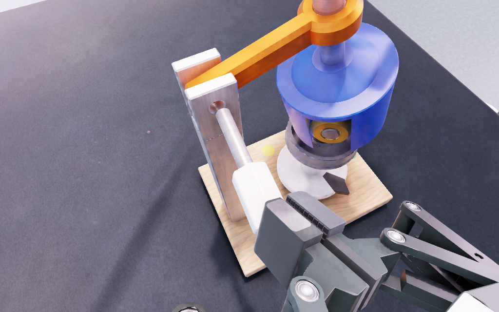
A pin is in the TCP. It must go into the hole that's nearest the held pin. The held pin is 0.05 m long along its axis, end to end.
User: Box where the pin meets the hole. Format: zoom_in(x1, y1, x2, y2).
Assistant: zoom_in(170, 80, 270, 180)
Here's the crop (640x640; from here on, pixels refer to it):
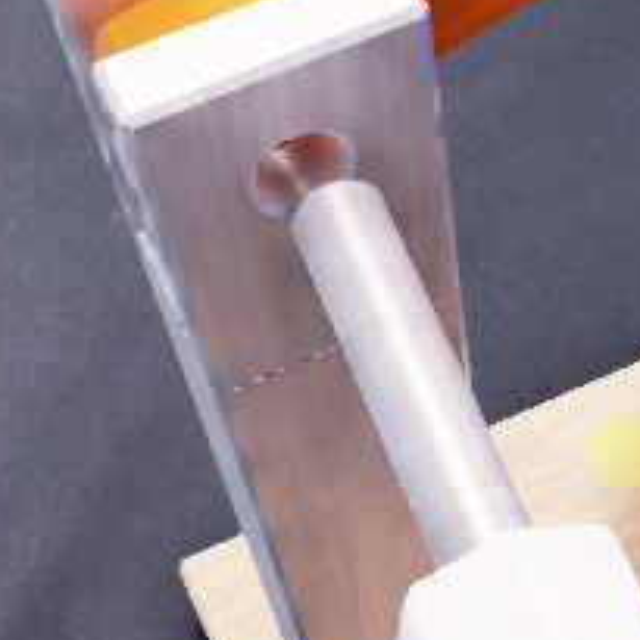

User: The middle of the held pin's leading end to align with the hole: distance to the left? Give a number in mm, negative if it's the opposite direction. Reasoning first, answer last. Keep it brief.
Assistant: Leading end at (331, 202), hole at (302, 173)
Gap along the axis ≈ 3.2 mm
Pushed straight in, it lands at (312, 167)
Its miss has a component of 11.6 px to the right
Scale that way ≈ 15.55 px/mm
Offset = 11.6 / 15.55 = 0.7 mm
=> 0.7

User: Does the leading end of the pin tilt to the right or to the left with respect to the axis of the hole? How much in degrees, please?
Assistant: Right, 4 degrees

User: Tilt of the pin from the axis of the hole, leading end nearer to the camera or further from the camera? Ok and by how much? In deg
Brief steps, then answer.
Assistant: If it were straight, the pin would be seen about 52° from end-on
It's seen about 56° from end-on
Its tail end leans 56 - 52 = 4° further from the camera, so its leading end points nearer to the camera
=> Nearer, 4 degrees
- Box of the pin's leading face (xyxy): [286, 170, 375, 232]
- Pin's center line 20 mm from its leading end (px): (447, 462)
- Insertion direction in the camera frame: [-0.43, -0.78, 0.46]
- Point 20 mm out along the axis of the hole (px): (429, 408)
